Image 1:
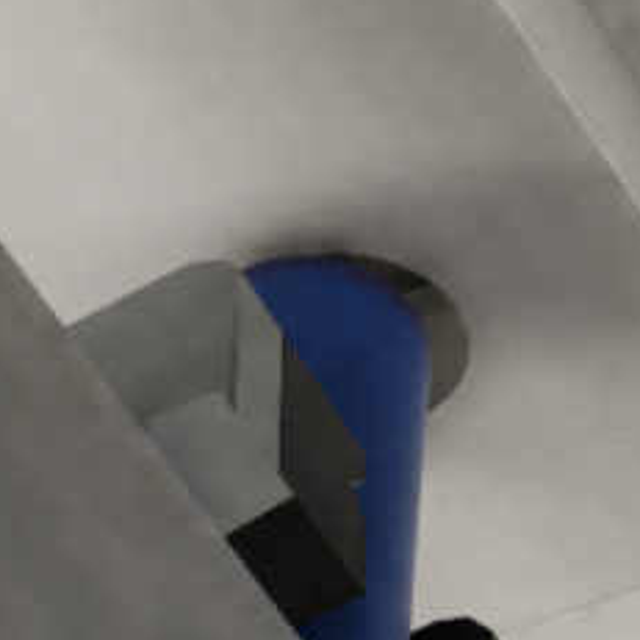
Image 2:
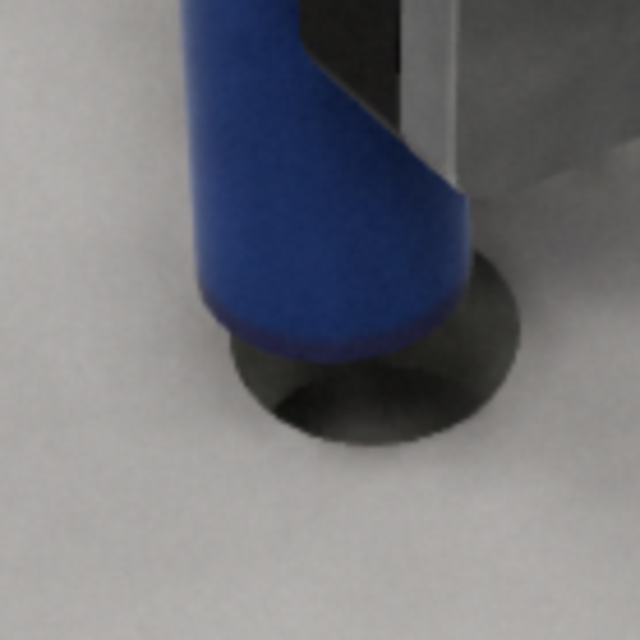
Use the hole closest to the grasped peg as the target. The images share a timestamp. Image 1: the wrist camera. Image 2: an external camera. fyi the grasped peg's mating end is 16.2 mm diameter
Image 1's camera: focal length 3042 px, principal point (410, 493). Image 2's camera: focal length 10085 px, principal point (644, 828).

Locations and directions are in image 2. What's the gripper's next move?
Swing the grasped peg's back end 7 degrees toward the viewer, pivoting on its leading end. Move the grasped peg 2 mm to the right and 2 mm toward the viewer. Then push it straight in.
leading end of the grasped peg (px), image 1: (312, 348)
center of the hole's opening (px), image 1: (346, 345)
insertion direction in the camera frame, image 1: [0.06, -0.73, 0.68]
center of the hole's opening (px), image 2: (375, 331)
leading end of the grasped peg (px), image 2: (333, 272)
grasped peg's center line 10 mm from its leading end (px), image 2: (326, 147)
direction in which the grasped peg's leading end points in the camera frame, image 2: [0.02, 0.68, 0.73]
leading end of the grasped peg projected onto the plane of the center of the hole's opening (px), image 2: (335, 303)
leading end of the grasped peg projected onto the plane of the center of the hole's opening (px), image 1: (315, 319)
